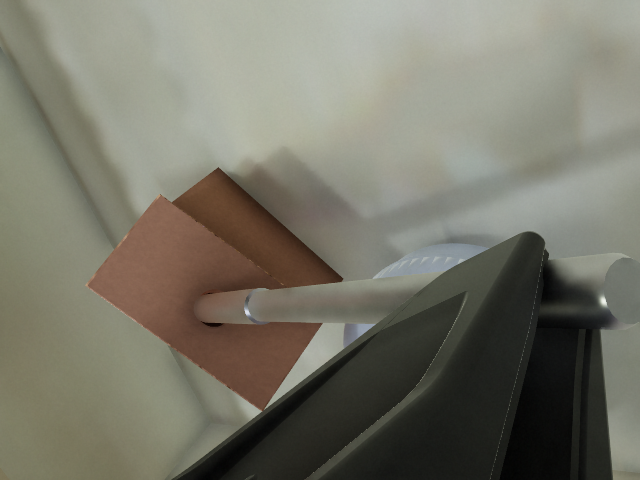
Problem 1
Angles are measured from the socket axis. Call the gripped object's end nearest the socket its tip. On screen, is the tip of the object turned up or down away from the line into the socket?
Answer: up
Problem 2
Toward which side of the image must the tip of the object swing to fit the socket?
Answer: Right
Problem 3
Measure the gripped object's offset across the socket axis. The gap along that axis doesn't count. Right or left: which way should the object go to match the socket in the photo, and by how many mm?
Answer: Right, 2 mm
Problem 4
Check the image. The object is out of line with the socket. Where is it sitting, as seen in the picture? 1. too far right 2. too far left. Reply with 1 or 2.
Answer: 2
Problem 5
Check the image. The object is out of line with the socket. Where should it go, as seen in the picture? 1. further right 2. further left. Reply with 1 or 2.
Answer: 1
